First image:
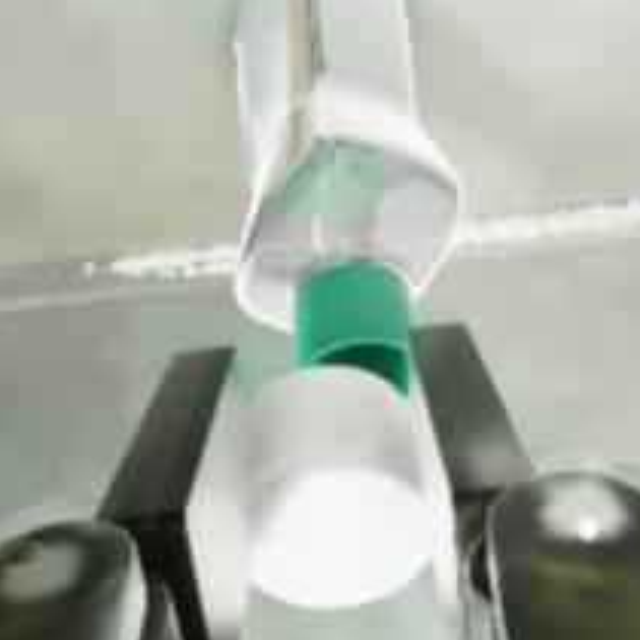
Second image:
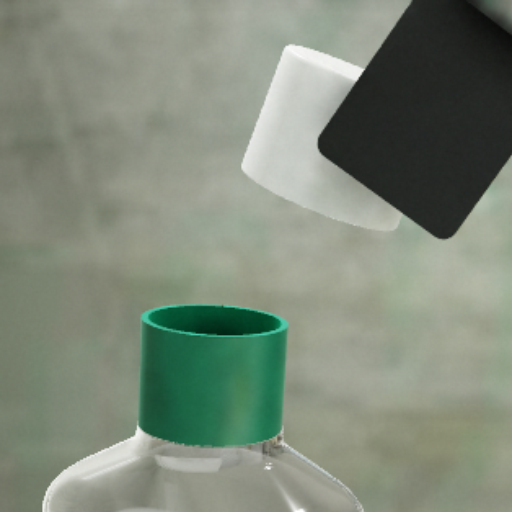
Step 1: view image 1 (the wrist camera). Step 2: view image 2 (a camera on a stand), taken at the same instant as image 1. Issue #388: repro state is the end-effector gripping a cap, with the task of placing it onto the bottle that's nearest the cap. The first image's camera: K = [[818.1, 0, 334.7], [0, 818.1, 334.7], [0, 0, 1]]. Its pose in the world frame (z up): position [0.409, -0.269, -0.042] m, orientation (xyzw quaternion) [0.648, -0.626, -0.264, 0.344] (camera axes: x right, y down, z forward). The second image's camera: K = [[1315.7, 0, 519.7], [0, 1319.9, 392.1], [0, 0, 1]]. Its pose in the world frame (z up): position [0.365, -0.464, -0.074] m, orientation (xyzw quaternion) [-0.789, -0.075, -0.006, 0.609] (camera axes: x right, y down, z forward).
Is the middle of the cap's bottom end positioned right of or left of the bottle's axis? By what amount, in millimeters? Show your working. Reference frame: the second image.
Leading end at (320, 197), bottle at (215, 319)
Gap along the axis ≈ 17.7 mm
Pushed straight on, it lands at (312, 319)
Its miss has a component of 96.7 px right
Scale that way ≈ 7.12 px/mm
Offset = 96.7 / 7.12 = 13.6 mm
Final answer: 13.6 mm right

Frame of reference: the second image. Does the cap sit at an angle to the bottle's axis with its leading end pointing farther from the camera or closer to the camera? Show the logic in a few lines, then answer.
If it were straight, the cap would be seen about 83° from end-on
It's seen about 80° from end-on
Its rear end leans 83 - 80 = 3° closer to the camera, so its leading end points farther from the camera
Final answer: farther

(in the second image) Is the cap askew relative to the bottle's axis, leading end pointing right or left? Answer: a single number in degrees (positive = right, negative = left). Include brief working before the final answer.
Leading end at (320, 197)
10 mm back along its center line: (345, 131)
If it were straight, that would be at (324, 125)
The difference has a component of 20.7 px right
At about 7.21 px/mm, that's 20.7 / 7.21 = 2.9 mm
Its rear end leans asin(2.9 / 10) = 17° that way, so its leading end points left
Final answer: -17

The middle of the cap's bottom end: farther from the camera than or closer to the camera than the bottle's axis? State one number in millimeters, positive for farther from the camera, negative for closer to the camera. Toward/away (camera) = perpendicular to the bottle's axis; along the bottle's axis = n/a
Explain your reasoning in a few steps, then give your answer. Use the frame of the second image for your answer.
The second image: leading end at (320, 197), bottle at (215, 319)
The first image: leading end at (325, 437), bottle at (361, 379)
Let g be the gap along the axis, d the offset away from the second image's camera, and s the offset to the right in the second image
s ≈ 13.6 mm
In the second image it looks 18.1 mm out along the axis: 0.98 g + 0.22 d - 0.01 s = 18.1
In the first image it looks -5.7 mm across the axis (right is positive): -0.99 d - 0.1 s = -5.7
Solving: g = 17.6 mm, d = 4.4 mm
Final answer: 4.4
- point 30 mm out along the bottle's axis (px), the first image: (386, 561)
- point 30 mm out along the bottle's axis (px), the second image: (224, 101)
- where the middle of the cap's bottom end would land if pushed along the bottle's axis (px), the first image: (315, 332)
